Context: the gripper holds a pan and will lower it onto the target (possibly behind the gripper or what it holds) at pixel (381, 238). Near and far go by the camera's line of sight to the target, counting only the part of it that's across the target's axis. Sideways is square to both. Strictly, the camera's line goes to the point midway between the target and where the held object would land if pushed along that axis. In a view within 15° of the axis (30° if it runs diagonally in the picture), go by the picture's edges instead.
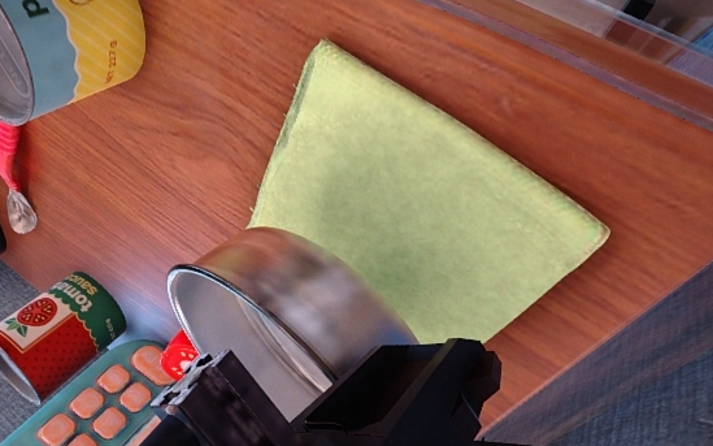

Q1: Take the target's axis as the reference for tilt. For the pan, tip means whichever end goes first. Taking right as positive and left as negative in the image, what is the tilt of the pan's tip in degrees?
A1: 5°

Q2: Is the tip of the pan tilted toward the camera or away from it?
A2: toward

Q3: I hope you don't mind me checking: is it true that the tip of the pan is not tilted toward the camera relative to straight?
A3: No

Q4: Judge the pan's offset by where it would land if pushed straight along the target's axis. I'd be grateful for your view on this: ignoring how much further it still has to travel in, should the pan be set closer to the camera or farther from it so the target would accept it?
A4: closer

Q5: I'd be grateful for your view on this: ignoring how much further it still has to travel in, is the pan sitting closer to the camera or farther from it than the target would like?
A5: farther
